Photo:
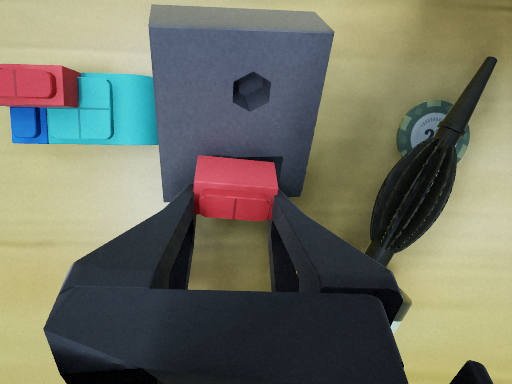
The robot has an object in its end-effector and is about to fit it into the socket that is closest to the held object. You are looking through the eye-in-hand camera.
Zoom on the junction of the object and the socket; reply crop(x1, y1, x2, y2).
crop(150, 90, 340, 280)
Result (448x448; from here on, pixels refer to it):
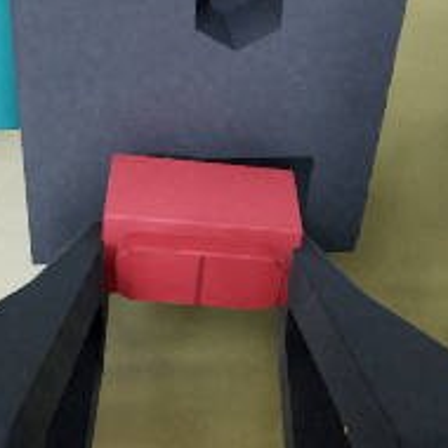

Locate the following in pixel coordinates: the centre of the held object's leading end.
(200, 199)

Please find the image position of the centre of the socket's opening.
(224, 194)

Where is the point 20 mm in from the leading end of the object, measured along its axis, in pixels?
(199, 266)

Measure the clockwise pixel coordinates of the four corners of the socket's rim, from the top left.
(137, 160), (314, 156), (303, 226), (136, 232)

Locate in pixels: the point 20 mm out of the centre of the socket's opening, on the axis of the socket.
(241, 264)

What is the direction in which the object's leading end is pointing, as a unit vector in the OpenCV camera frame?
[-0.04, -0.57, 0.82]

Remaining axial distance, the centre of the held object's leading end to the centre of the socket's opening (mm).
6 mm

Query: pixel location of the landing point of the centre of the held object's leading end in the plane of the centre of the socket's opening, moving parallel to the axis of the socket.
(196, 180)

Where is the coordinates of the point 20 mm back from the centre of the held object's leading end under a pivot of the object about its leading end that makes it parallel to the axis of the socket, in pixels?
(215, 273)

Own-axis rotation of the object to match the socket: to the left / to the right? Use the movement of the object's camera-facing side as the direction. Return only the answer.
left

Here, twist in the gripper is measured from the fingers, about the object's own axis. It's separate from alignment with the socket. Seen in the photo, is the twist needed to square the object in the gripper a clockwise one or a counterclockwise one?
It's a counterclockwise twist.

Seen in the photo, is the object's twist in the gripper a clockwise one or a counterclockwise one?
It's a clockwise twist.

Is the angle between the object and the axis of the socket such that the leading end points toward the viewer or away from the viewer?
away

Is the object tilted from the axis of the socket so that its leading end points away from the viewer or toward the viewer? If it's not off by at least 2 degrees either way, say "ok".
away

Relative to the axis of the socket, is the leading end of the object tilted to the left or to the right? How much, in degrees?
right, 6 degrees

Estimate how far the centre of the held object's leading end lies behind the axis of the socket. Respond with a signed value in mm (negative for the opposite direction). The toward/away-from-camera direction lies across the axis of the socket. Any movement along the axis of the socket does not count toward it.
-5

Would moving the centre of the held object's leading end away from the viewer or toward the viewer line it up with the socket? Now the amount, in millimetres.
away, 5 mm

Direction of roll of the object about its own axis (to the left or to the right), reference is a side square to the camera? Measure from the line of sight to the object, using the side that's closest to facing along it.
right

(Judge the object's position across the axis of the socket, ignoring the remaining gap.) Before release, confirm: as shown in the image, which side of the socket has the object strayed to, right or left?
Left

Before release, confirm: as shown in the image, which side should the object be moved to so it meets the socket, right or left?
Right
